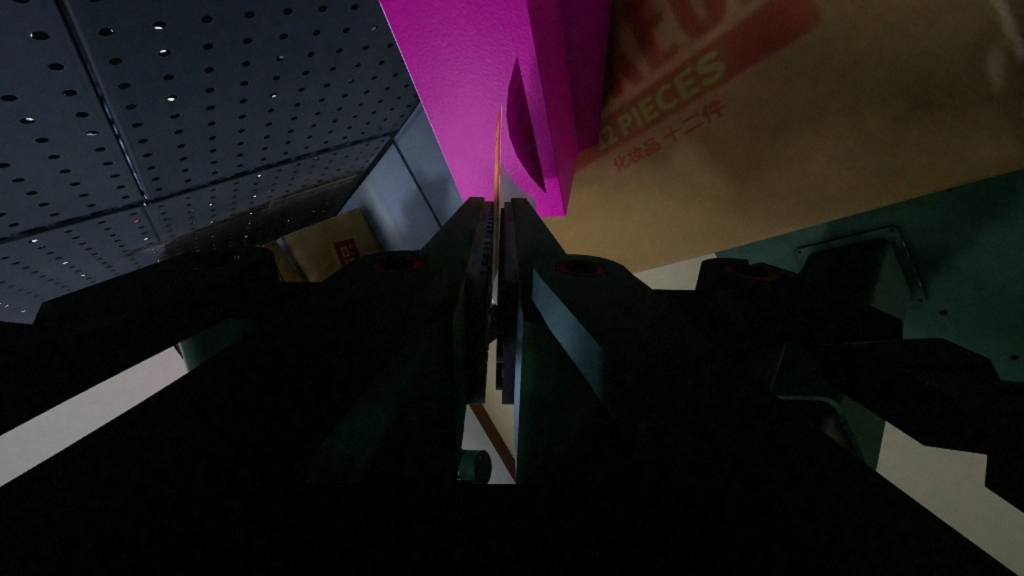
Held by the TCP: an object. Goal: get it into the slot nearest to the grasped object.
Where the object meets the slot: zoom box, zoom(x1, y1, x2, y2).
zoom(350, 0, 640, 290)
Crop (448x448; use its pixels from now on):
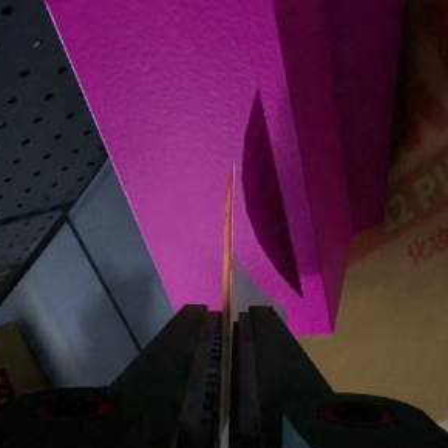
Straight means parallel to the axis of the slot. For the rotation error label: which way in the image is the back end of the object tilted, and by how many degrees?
Right, 16°
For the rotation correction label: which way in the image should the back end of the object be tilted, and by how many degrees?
Left, 16°
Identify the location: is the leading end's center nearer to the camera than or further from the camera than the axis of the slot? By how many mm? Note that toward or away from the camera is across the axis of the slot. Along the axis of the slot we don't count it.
0 mm
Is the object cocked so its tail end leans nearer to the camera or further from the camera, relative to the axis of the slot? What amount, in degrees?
further, 13°
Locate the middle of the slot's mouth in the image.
(265, 209)
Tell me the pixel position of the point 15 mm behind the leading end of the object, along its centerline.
(248, 307)
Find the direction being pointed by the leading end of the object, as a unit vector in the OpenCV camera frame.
[0.01, -0.94, 0.34]
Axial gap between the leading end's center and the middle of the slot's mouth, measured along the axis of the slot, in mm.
16 mm
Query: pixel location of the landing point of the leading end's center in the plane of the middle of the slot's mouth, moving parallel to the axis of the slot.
(263, 209)
